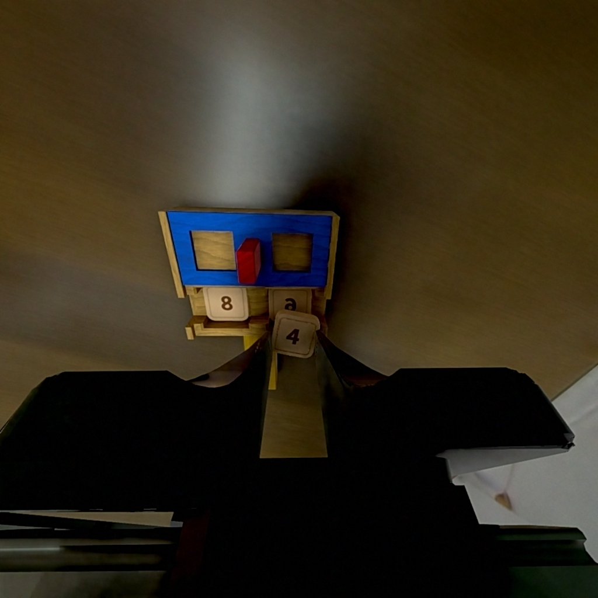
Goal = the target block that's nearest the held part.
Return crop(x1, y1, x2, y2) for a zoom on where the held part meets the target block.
crop(230, 270, 340, 380)
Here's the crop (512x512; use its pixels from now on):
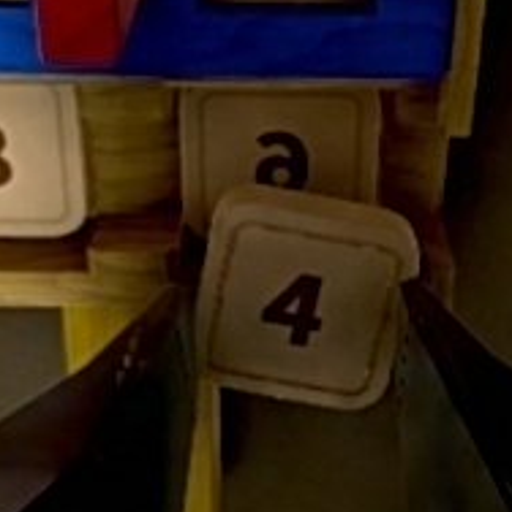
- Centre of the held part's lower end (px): (301, 285)
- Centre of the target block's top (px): (280, 164)
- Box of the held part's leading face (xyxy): [185, 174, 423, 388]
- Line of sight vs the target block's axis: 29°
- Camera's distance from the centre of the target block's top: 15.5 cm
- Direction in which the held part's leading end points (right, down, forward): [-0.02, -0.31, 0.95]
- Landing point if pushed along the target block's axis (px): (300, 245)
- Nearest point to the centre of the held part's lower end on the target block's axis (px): (280, 200)

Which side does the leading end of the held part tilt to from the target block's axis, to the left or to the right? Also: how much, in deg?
Right, 1°

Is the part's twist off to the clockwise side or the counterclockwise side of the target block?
clockwise

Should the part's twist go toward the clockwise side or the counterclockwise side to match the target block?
counterclockwise

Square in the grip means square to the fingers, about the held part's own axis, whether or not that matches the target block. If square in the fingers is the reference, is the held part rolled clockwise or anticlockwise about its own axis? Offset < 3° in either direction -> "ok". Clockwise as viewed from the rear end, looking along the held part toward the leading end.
Clockwise

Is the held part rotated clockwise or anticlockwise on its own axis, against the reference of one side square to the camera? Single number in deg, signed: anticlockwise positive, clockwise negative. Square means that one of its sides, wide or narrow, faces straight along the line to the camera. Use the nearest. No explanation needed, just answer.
-12

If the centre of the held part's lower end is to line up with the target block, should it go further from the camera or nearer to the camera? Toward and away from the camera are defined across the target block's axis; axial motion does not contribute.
Nearer

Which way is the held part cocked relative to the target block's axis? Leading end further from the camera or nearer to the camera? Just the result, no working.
Further
